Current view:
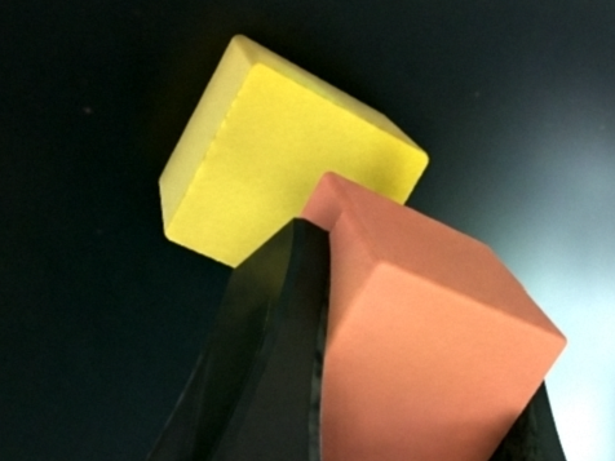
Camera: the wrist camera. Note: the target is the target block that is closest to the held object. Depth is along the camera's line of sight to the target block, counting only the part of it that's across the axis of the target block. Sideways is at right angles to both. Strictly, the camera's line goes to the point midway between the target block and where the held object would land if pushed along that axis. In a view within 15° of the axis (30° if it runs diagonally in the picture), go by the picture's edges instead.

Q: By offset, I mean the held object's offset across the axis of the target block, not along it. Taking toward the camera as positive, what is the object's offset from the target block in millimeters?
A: -14.1 mm
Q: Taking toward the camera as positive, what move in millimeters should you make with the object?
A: 14.1 mm
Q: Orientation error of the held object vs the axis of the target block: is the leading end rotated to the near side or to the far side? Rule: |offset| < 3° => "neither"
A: near side
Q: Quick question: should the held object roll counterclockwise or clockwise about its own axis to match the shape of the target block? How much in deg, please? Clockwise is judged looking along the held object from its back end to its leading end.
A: clockwise, 1°
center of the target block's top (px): (301, 195)
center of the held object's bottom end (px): (359, 296)
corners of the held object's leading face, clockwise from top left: (325, 166), (490, 245), (388, 405), (220, 350)
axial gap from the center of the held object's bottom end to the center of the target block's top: 17.4 mm
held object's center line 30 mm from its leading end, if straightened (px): (407, 382)
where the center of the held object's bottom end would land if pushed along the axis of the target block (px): (338, 258)
